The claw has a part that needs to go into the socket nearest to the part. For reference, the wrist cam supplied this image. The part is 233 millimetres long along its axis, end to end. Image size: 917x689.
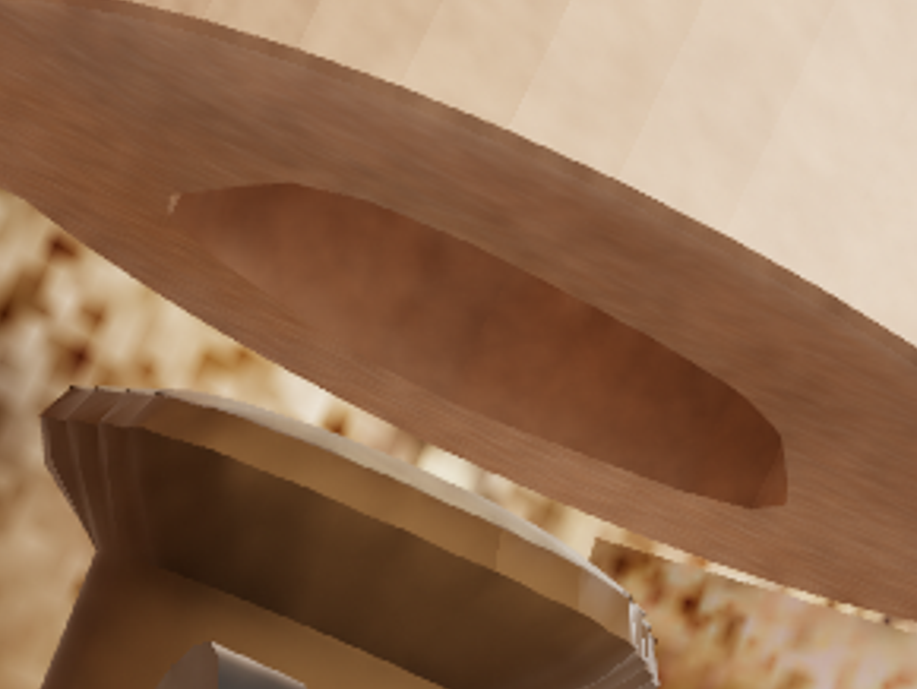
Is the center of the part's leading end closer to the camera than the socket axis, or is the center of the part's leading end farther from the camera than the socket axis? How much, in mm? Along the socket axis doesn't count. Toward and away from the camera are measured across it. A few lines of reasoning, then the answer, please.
Leading end at (386, 469), socket at (483, 346)
Gap along the axis ≈ 13.6 mm
Pushed straight in, it lands at (461, 314)
Its miss has a component of 19.7 px closer to the camera
Scale that way ≈ 2.77 px/mm
Offset = 19.7 / 2.77 = 7.1 mm
Answer: 7.1 mm closer
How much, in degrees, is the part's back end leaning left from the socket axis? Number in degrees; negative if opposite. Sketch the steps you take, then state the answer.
Leading end at (386, 469)
10 mm back along its center line: (335, 587)
If it were straight, that would be at (329, 584)
The difference has a component of 6.5 px right
At about 13.05 px/mm, that's 6.5 / 13.05 = 0.5 mm
Its back end leans asin(0.5 / 10) = 3° that way, so its leading end points left
Answer: -3
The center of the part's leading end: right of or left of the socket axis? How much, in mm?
2.6 mm left
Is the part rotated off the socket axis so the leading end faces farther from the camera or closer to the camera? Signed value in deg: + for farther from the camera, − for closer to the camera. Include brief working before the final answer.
If it were straight, the part would be seen about 81° from end-on
It's seen about 82° from end-on
Its back end leans 82 - 81 = 1° farther from the camera, so its leading end points closer to the camera
Answer: -1
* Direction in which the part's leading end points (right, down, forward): [0.40, -0.91, 0.10]
